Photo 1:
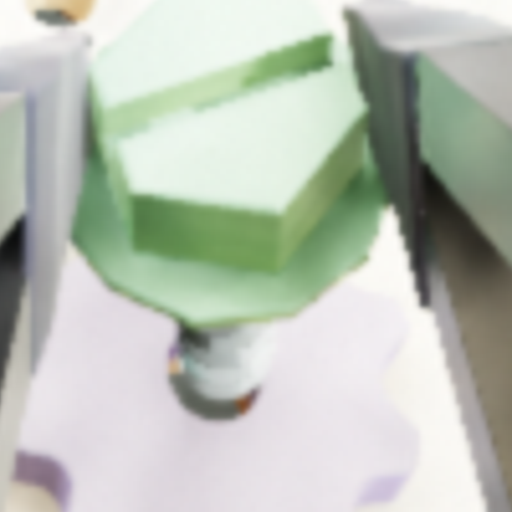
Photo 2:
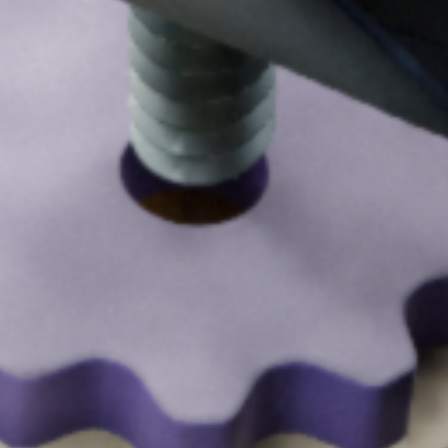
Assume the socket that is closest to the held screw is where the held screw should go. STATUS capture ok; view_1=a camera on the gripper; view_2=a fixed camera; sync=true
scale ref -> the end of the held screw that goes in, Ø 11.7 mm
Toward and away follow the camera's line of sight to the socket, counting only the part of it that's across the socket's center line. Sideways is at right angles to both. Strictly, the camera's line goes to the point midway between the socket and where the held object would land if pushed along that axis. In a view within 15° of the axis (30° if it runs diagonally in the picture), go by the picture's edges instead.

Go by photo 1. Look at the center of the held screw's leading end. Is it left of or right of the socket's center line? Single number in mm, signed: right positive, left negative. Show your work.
Lower end at (221, 354), socket at (215, 368)
Gap along the axis ≈ 3.7 mm
Pushed straight in, it lands at (215, 368)
Its miss has a component of 0.2 px left
Scale that way ≈ 8.35 px/mm
Offset = 0.2 / 8.35 = 0.0 mm
=> 0.0

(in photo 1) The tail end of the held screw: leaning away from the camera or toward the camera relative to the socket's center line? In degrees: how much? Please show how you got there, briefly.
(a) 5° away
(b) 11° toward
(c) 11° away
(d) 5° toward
Lower end at (221, 354)
50 mm back along its center line: (221, 129)
If it were straight, that would be at (318, 132)
The difference has a component of 36.8 px toward the camera
At about 8.79 px/mm, that's 36.8 / 8.79 = 4.2 mm
Its tail end leans asin(4.2 / 50) = 5° that way, so its lower end points away from the camera
=> d

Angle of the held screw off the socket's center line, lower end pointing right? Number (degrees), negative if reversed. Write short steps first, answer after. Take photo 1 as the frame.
Lower end at (221, 354)
50 mm back along its center line: (221, 129)
If it were straight, that would be at (318, 132)
The difference has a component of 90.2 px left
At about 10.07 px/mm, that's 90.2 / 10.07 = 9.0 mm
Its tail end leans asin(9.0 / 50) = 10° that way, so its lower end points right
=> +10
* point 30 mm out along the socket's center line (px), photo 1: (268, 248)
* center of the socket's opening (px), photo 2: (194, 169)
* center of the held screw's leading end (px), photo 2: (197, 138)
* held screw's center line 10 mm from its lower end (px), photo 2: (197, 70)
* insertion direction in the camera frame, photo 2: [-0.09, 0.70, 0.71]
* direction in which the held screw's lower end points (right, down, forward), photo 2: [-0.04, 0.55, 0.83]
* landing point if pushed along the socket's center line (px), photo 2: (194, 170)

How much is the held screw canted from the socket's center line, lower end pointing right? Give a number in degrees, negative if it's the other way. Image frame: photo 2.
+2

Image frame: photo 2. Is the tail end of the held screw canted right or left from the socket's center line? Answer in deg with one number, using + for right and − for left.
-2
